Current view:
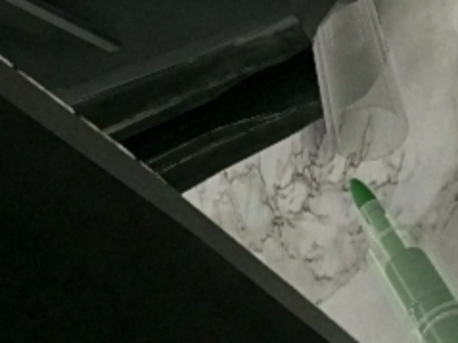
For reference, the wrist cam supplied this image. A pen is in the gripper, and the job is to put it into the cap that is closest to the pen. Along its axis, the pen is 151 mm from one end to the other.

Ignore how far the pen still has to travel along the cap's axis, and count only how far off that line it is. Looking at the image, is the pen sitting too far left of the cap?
Yes
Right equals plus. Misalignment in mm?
-3.3 mm
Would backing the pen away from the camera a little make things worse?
No
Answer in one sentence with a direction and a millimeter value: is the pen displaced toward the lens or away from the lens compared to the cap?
It is displaced 0.8 mm toward the lens.
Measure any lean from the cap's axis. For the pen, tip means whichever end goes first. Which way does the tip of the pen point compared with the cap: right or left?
Left
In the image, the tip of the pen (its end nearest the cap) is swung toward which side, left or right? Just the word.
left
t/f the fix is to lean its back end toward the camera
false
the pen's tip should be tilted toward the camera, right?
yes
